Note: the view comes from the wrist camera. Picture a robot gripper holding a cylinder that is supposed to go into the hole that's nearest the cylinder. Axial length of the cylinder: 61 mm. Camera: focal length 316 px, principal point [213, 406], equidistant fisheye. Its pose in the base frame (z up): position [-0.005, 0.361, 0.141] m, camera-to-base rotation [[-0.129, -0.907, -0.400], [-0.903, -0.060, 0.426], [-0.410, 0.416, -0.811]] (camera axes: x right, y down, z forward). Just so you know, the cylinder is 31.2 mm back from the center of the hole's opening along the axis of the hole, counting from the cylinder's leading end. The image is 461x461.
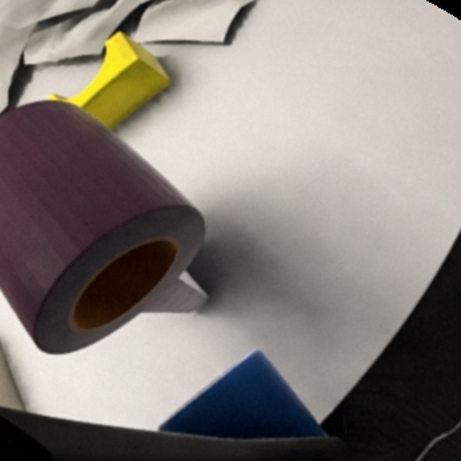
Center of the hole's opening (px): [125, 287]
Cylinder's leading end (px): [205, 387]
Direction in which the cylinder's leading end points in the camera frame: [-0.63, -0.77, -0.09]
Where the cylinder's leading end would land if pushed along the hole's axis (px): [122, 284]
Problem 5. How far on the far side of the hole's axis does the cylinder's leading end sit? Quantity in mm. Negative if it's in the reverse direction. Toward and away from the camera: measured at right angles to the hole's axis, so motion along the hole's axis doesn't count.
-3
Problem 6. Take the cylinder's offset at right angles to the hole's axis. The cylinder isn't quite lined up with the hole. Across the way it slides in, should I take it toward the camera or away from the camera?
away
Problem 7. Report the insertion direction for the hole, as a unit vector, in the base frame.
[0.81, 0.58, 0.00]
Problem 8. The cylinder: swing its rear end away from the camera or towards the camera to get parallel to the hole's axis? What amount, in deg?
0.8° towards
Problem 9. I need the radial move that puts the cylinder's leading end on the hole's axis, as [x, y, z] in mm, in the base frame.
[-0.9, 1.2, -2.6]
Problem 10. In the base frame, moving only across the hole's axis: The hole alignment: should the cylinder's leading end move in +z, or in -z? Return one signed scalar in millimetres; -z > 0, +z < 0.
+3
